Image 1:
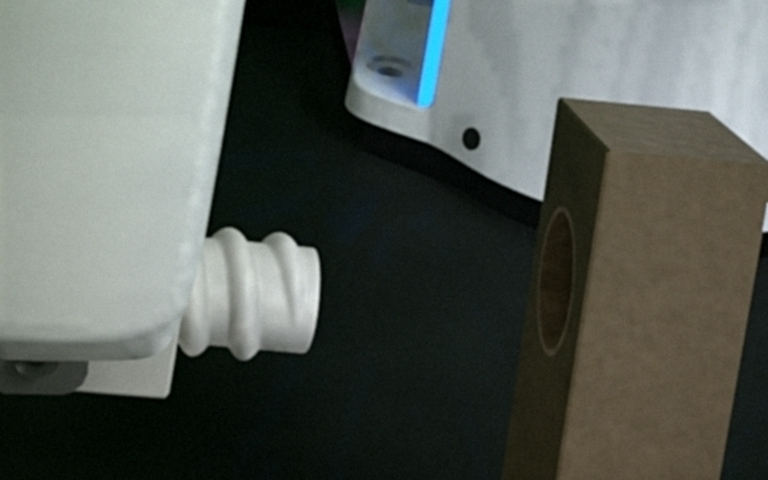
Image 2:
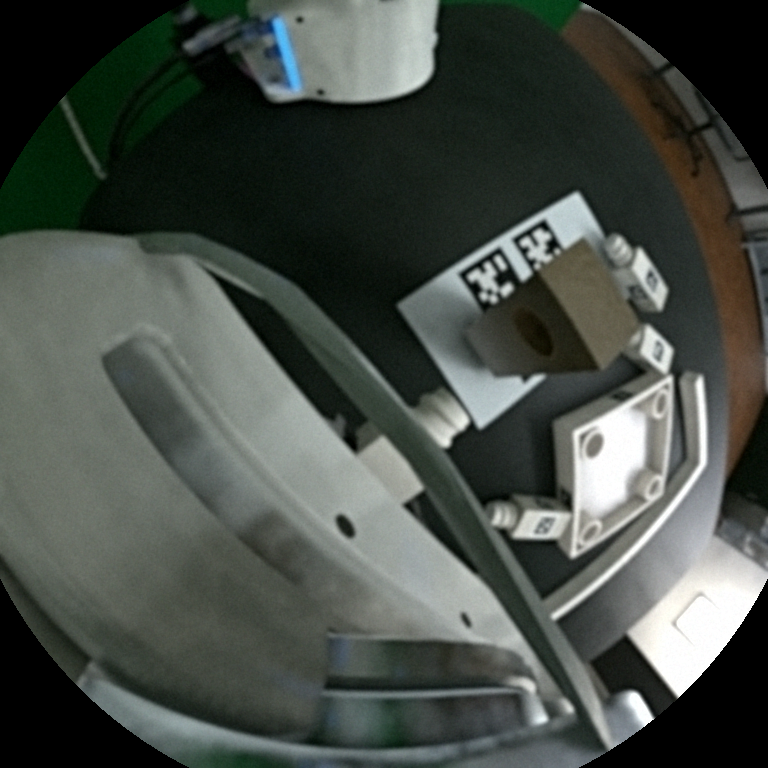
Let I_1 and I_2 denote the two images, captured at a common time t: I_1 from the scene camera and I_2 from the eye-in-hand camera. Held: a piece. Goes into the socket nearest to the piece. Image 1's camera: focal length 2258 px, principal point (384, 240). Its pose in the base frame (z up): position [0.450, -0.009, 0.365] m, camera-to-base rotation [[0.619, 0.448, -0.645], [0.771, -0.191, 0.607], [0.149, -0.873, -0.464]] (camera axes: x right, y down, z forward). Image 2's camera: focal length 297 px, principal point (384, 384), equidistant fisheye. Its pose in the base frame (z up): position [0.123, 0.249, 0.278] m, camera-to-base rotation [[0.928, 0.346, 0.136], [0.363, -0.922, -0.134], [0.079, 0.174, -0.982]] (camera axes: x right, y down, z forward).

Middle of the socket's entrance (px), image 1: (555, 280)
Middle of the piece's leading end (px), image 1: (309, 300)
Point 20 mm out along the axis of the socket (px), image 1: (453, 272)
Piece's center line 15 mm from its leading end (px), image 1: (230, 293)
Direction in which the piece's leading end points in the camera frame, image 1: [0.97, 0.09, 0.21]
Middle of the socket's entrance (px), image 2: (533, 332)
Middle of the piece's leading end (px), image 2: (455, 404)
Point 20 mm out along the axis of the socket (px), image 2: (501, 357)
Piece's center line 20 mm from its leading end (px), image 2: (419, 433)
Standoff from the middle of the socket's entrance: 48 mm
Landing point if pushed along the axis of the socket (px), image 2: (533, 343)
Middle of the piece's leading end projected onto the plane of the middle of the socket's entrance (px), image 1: (556, 320)
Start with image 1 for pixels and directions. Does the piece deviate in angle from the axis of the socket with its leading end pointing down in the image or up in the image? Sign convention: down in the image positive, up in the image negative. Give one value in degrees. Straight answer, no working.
1
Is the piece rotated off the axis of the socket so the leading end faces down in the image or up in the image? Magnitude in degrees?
1° down
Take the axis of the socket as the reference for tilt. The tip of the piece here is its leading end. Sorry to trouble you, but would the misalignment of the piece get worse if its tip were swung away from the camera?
Yes
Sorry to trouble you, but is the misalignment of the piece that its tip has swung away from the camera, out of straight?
Yes
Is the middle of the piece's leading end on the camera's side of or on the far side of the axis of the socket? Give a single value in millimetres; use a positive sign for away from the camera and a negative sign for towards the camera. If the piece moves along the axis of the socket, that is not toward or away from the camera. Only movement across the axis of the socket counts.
-3
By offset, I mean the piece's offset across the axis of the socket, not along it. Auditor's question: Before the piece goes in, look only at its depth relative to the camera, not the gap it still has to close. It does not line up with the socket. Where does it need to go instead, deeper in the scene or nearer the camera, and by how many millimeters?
Deeper in the scene, 3 mm
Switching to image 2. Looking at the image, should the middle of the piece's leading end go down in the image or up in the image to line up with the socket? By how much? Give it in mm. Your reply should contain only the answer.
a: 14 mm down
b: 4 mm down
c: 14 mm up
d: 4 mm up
d
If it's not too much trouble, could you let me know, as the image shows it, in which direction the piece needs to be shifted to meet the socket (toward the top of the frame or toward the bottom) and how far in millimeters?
Toward the top of the frame, 4 mm
